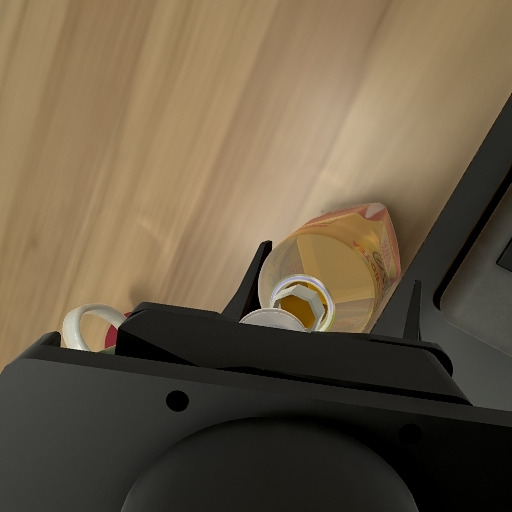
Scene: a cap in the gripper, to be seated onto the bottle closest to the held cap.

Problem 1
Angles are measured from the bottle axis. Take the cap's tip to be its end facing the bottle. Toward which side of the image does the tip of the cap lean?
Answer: Left
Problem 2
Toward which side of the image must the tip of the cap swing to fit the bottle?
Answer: Right
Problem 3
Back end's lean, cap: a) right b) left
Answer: a
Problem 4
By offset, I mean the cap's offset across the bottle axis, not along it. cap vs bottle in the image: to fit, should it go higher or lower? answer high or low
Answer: high
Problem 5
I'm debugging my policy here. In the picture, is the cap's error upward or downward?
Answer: Downward
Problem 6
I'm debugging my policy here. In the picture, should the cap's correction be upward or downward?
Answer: Upward
